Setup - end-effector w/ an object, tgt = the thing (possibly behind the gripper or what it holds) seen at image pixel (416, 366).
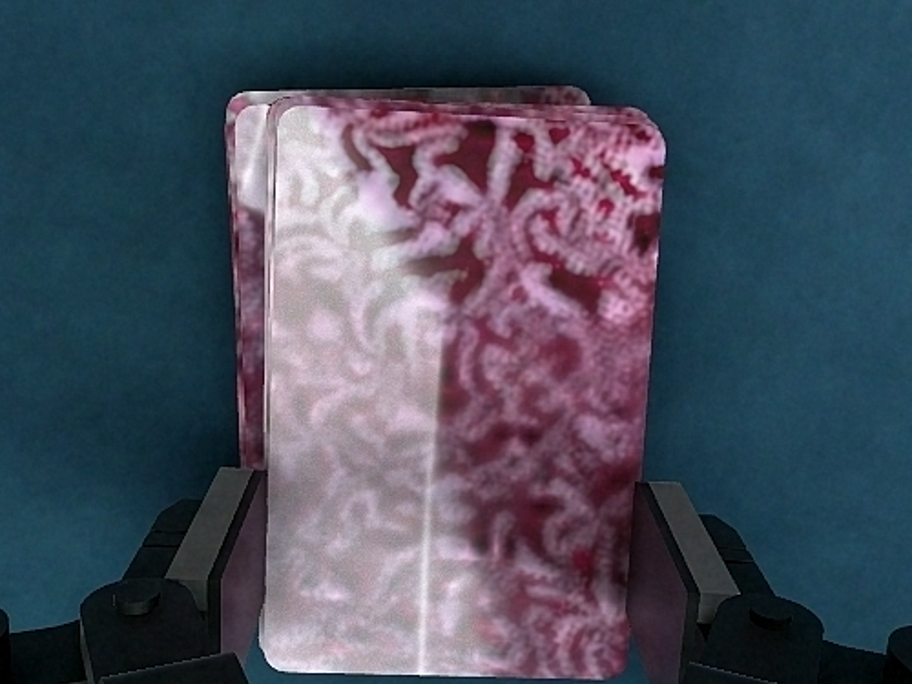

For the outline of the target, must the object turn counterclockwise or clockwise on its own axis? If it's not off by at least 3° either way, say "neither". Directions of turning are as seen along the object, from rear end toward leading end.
neither
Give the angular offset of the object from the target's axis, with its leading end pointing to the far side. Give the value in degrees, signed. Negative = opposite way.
9
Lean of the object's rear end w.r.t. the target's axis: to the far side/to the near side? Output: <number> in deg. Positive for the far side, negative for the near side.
-9
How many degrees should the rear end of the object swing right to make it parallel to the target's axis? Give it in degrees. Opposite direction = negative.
4
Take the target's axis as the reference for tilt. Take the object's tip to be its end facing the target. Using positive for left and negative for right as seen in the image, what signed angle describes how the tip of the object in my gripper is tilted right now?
-4°
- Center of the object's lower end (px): (452, 387)
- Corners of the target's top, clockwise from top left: (223, 89), (602, 94), (576, 596), (244, 619)
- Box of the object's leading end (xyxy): [263, 95, 652, 654]
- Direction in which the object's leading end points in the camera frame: [-0.05, -0.14, 0.99]
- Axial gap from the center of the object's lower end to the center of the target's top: 12.3 mm
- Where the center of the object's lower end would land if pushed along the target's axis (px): (442, 362)
